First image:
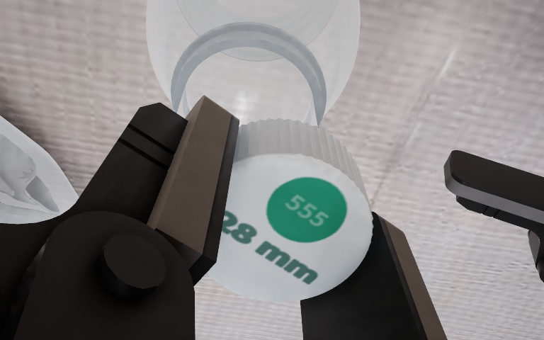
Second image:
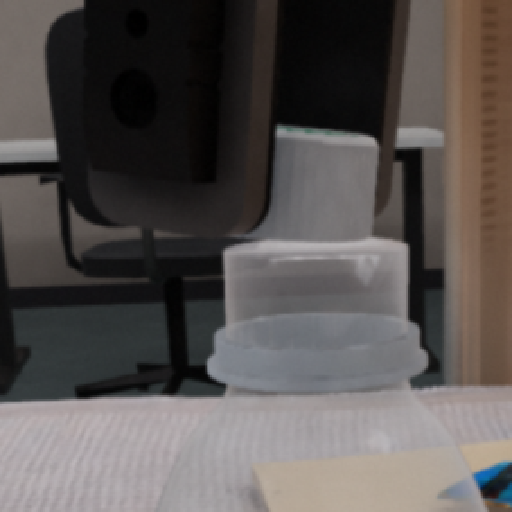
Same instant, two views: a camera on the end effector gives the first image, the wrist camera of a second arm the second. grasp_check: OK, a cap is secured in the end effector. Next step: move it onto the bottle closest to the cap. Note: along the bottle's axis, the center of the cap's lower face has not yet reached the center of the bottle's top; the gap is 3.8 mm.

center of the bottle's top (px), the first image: [246, 141]
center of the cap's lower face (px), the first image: [277, 194]
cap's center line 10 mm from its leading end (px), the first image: [277, 227]
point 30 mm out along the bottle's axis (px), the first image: [232, 273]
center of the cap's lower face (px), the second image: [257, 227]
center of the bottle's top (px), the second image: [315, 247]
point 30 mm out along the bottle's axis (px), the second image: [306, 17]
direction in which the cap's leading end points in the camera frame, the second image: [-0.09, 0.94, 0.33]
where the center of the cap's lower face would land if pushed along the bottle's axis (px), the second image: [258, 256]
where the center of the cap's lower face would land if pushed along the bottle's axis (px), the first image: [277, 181]
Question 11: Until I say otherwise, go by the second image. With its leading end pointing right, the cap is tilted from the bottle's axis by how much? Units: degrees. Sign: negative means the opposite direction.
-7
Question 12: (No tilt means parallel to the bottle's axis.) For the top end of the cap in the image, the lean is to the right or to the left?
right
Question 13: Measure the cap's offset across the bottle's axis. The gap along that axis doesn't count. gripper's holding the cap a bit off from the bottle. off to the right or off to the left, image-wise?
to the left
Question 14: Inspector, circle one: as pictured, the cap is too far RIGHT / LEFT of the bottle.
Left
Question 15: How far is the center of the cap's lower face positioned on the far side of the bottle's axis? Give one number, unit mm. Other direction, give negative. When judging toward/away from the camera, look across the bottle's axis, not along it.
-7.1
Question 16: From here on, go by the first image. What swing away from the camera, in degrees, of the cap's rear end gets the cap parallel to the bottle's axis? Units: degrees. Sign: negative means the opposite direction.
7
